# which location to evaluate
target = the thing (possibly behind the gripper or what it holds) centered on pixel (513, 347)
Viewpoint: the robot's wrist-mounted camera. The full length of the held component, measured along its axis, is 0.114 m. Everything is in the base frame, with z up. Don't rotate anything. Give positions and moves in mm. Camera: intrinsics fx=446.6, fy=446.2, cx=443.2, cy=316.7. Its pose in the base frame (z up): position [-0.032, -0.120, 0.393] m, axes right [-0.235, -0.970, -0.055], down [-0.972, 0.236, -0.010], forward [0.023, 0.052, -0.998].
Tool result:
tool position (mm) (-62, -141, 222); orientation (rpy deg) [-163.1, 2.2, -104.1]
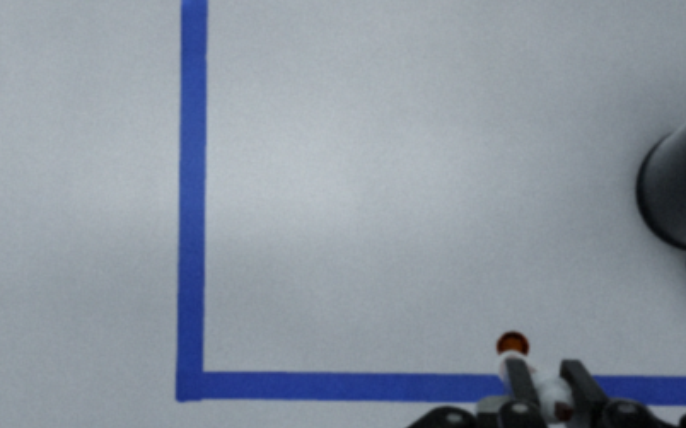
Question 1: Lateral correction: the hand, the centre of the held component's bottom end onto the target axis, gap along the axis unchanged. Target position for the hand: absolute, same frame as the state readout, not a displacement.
(-53, -145, 222)
